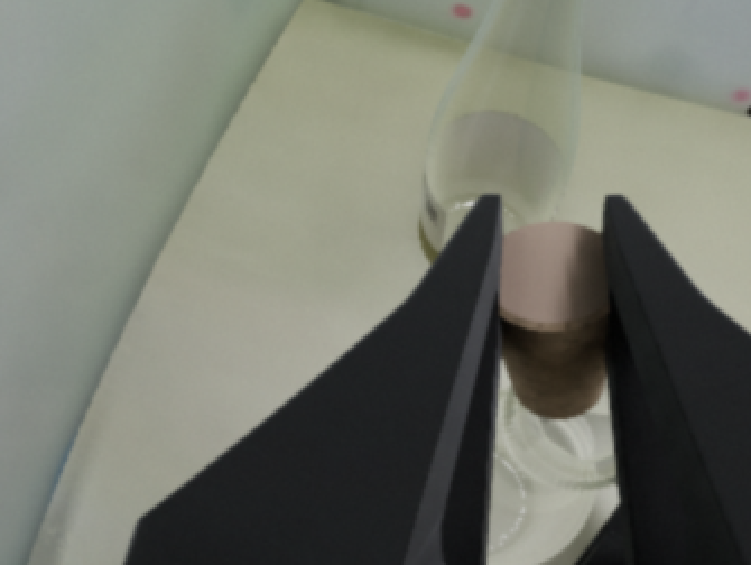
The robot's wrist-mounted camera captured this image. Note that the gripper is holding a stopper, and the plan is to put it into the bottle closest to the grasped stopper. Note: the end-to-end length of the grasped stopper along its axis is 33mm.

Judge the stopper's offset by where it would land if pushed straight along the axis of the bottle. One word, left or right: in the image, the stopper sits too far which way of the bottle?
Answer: left
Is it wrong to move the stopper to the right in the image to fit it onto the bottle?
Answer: No
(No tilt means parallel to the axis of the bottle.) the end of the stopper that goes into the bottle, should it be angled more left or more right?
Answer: left
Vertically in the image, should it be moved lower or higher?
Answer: Lower
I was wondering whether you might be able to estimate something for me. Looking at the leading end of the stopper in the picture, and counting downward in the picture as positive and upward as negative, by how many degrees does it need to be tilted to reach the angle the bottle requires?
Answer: -18.5°
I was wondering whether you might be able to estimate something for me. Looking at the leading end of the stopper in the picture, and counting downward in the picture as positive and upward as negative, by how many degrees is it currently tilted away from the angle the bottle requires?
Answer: +18.5°
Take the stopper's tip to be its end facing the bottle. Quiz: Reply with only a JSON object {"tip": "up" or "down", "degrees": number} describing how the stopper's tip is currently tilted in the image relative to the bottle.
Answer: {"tip": "down", "degrees": 18.5}
